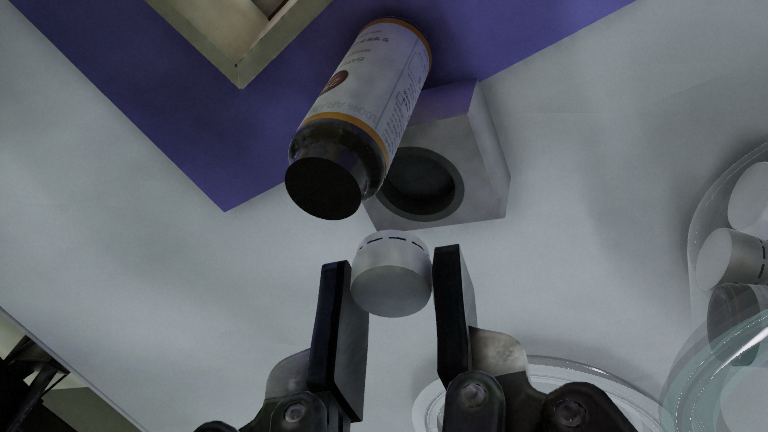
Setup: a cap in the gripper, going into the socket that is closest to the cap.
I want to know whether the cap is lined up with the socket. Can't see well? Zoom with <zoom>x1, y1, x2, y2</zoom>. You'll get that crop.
<zoom>300, 100, 540, 340</zoom>
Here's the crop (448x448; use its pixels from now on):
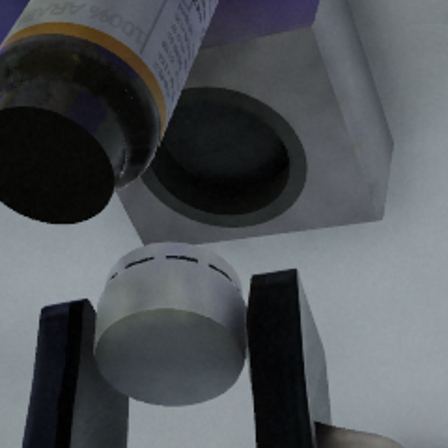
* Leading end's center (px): (173, 291)
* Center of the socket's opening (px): (217, 160)
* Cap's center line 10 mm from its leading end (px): (170, 342)
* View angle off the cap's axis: 46°
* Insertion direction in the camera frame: [0.24, -0.66, 0.71]
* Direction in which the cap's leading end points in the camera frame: [0.06, -0.66, 0.74]
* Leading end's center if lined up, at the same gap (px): (171, 302)
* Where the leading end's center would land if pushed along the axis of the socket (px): (220, 149)
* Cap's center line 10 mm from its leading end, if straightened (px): (157, 341)

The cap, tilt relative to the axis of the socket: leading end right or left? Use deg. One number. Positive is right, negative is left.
-10

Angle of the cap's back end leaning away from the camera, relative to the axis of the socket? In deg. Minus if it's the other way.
-3

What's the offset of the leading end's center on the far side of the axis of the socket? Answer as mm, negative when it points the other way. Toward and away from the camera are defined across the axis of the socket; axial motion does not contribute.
-3

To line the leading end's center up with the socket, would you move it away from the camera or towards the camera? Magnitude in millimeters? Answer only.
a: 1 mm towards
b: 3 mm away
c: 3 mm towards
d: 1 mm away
b
